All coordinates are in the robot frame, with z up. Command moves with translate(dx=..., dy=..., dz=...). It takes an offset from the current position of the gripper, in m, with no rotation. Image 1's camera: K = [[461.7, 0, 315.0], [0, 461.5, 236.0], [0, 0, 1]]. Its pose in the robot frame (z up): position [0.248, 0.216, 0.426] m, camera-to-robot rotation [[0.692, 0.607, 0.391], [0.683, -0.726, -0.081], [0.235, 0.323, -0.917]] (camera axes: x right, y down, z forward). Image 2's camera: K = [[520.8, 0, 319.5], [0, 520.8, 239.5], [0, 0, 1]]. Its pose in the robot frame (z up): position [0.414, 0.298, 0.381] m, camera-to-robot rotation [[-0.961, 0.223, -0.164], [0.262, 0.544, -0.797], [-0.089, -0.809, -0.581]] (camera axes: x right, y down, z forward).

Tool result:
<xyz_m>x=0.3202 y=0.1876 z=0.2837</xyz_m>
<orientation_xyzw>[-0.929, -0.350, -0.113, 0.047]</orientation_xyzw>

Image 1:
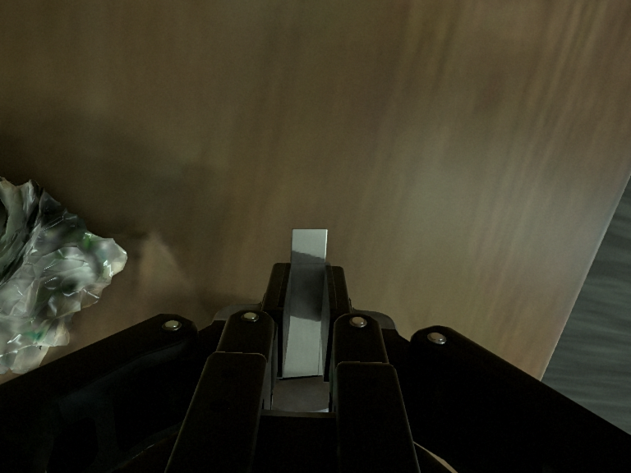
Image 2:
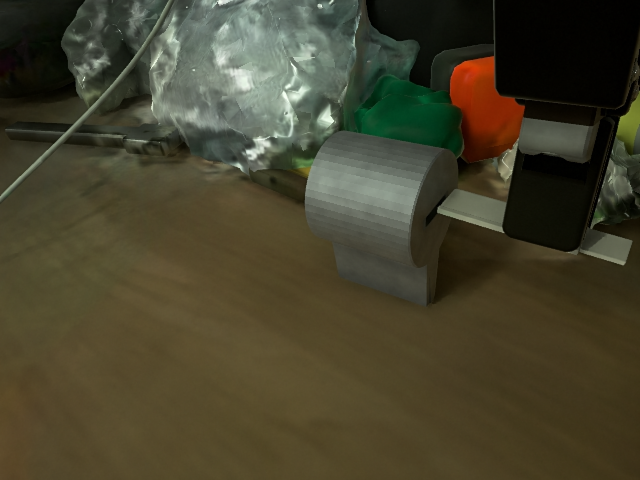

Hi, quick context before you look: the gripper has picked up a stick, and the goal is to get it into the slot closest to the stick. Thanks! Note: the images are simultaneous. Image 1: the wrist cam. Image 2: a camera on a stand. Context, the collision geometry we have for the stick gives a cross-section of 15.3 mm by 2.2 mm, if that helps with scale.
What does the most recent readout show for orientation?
[-0.929, -0.350, -0.113, 0.047]
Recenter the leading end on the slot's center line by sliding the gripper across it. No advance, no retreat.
translate(dx=0.0005, dy=0.0005, dz=-0.0045)
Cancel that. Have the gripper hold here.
translate(dx=0.0000, dy=0.0000, dz=0.0000)
